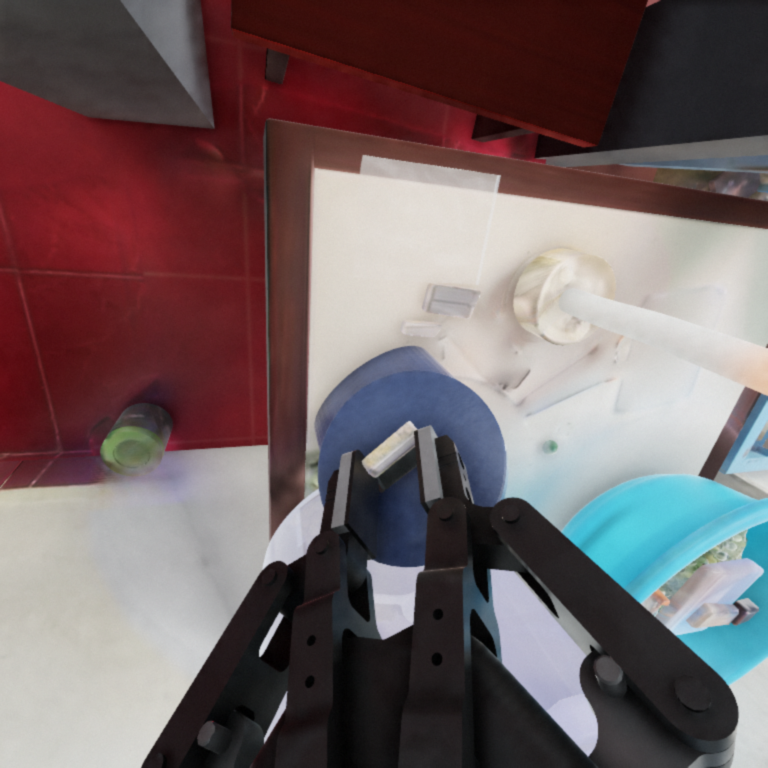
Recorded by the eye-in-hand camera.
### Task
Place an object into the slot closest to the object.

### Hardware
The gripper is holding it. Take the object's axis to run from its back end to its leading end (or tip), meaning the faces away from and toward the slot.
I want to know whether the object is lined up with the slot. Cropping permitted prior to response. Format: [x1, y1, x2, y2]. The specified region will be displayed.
[350, 400, 470, 520]
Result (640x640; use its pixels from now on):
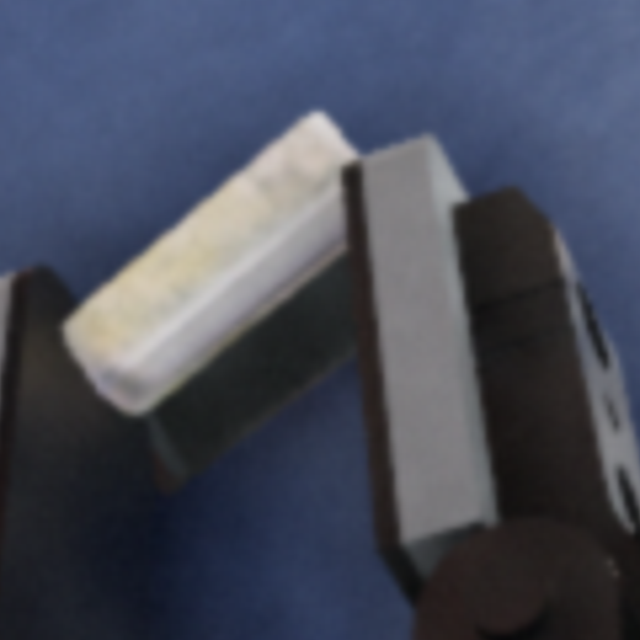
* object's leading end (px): (248, 287)
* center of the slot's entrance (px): (289, 318)
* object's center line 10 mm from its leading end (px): (206, 257)
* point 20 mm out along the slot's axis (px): (211, 262)
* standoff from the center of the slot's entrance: 0.0109 m
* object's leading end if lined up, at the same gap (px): (248, 289)
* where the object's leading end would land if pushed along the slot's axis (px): (289, 316)
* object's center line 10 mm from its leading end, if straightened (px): (207, 258)
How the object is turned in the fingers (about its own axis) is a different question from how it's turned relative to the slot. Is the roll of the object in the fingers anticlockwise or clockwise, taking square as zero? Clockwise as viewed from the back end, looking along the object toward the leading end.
anticlockwise
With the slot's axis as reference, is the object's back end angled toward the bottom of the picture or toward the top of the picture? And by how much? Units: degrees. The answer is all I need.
0°
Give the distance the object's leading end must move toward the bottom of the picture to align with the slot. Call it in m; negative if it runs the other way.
+0.0001
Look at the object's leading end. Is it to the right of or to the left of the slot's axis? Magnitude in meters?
0.0000 m
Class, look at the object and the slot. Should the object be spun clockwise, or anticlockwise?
clockwise
